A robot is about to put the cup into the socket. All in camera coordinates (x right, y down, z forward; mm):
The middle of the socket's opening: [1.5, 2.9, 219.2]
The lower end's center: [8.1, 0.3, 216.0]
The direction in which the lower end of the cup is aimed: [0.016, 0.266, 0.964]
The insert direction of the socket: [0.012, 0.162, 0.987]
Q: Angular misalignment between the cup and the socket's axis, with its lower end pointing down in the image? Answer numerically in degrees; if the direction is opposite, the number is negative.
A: 6
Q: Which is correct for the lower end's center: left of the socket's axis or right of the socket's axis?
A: Right
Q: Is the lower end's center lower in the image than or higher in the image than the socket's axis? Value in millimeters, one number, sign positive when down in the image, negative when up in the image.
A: -2.0
